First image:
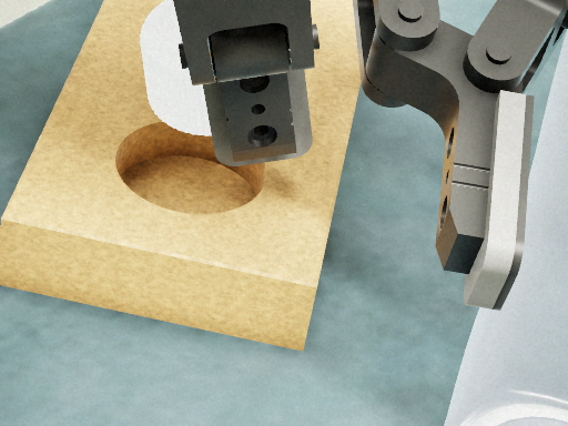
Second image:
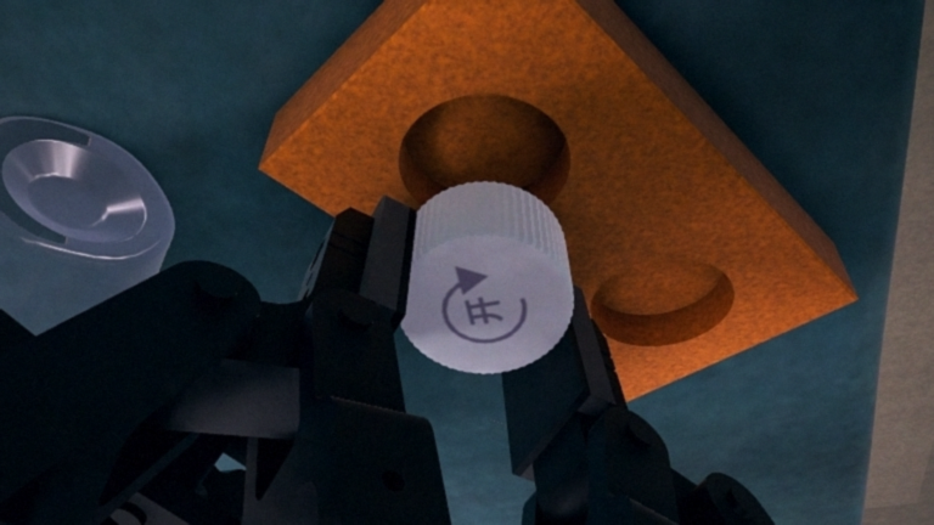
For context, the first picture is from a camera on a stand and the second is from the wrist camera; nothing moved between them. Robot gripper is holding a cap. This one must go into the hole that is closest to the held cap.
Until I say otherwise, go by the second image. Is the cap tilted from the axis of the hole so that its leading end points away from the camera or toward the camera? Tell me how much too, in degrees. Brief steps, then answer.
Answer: If it were straight, the cap would be seen about 47° from end-on
It's seen about 33° from end-on
Its rear end leans 47 - 33 = 14° toward the camera, so its leading end points away from the camera
Final answer: 14 deg away

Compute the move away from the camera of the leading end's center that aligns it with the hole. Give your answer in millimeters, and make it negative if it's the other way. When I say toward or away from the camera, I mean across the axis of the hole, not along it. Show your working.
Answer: The second image: leading end at [484, 252], hole at [484, 166]
The first image: leading end at [215, 88], hole at [191, 165]
Let g be the gap along the axis, d the offset away from the second image's camera, and s the offset to the right in the second image
s ≈ 0.1 mm
In the second image it looks 16.7 mm out along the axis: 0.65 g + 0.76 d = 16.7
In the first image it looks 3.1 mm across the axis (right is positive): 0.78 d - 0.63 s = 3.1
Solving: g = 21.0 mm, d = 4.1 mm
Final answer: -4.1

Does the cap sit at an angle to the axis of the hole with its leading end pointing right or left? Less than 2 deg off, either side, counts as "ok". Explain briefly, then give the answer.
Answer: Leading end at [484, 252]
10 mm back along its center line: [484, 282]
If it were straight, that would be at [484, 292]
The difference has a component of 0.2 px right
At about 5.4 px/mm, that's 0.2 / 5.4 = 0.0 mm
Its rear end leans asin(0.0 / 10) = 0° that way
Final answer: ok

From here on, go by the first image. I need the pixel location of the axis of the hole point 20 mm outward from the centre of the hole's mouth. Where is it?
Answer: [201, 97]

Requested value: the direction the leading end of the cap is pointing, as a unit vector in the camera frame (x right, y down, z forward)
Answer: [0.05, 0.68, 0.73]

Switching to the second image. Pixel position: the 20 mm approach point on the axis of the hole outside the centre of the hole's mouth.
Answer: [483, 234]

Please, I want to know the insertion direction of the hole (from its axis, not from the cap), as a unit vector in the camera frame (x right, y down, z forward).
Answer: [0.02, -0.74, 0.67]

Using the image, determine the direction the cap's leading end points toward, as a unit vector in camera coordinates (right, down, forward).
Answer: [0.02, -0.55, 0.83]

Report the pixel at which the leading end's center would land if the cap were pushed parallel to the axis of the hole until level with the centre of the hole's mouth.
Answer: [484, 180]

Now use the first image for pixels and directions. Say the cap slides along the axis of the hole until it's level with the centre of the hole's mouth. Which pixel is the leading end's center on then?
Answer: [204, 160]

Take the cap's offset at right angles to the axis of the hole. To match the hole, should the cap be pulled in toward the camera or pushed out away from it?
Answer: Pulled in

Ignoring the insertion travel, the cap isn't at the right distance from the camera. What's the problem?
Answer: It's too far from the camera.
